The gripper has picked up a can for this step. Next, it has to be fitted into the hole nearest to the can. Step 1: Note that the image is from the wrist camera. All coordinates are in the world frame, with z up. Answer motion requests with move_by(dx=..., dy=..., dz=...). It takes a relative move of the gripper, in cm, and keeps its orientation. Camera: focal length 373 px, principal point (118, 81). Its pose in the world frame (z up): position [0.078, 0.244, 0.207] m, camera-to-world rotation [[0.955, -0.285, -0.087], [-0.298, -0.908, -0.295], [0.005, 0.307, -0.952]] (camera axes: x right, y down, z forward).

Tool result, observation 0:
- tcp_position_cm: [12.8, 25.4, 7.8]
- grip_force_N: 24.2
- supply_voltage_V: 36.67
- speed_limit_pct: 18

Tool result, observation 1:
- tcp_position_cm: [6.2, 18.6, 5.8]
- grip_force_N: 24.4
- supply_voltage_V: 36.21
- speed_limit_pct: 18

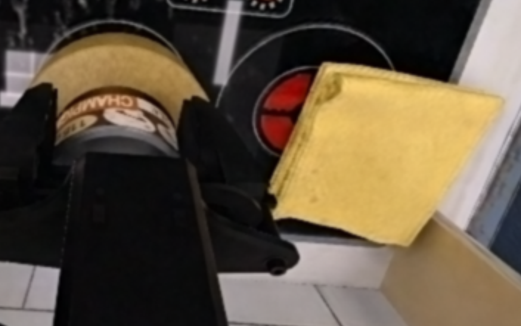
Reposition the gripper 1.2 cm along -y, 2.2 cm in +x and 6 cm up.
move_by(dx=2.2, dy=-1.2, dz=6.0)
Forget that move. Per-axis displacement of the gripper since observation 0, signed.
[-6.6, -6.8, -2.0]
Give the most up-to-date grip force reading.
24.4 N
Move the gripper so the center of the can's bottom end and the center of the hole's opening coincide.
move_by(dx=0.0, dy=-0.1, dz=-0.6)
